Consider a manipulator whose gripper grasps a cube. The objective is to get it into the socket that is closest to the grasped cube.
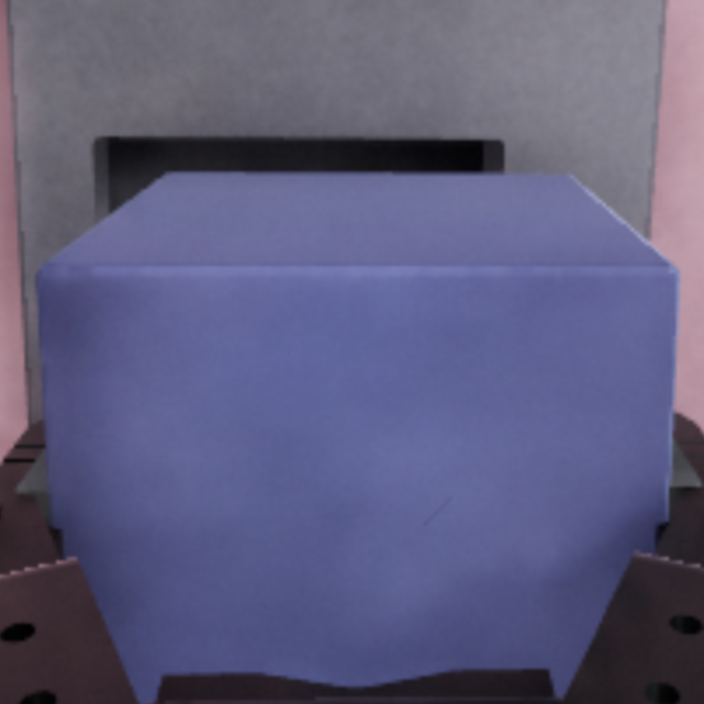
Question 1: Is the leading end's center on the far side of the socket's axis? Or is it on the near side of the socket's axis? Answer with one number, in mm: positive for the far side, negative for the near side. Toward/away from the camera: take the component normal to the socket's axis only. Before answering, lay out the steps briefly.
Leading end at (369, 381), socket at (303, 346)
Gap along the axis ≈ 6.3 mm
Pushed straight in, it lands at (366, 368)
Its miss has a component of 34.5 px to the far side
Scale that way ≈ 5.44 px/mm
Offset = 34.5 / 5.44 = 6.3 mm
So: 6.3

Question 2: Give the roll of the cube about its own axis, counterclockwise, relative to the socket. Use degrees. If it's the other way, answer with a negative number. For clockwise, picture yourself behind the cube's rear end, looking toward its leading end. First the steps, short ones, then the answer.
Across its leading end, its midline runs from (170, 381) to (566, 380)
Matched to the socket, that would run from (170, 378) to (566, 383)
So it's rolled about 1° counterclockwise
So: 1

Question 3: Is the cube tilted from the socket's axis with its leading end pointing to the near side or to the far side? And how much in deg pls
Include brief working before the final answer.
If it were straight, the cube would be seen about 22° from end-on
It's seen about 19° from end-on
Its rear end leans 22 - 19 = 3° to the near side, so its leading end points to the far side
So: Far side, 3 deg
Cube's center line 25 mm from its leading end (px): (367, 437)
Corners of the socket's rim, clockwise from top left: (92, 136), (505, 139), (488, 529), (107, 547)
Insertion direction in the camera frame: [-0.14, -0.21, 0.97]
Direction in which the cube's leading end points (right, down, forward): [-0.03, -0.18, 0.98]
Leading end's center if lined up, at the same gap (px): (304, 358)
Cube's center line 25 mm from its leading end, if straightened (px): (386, 442)
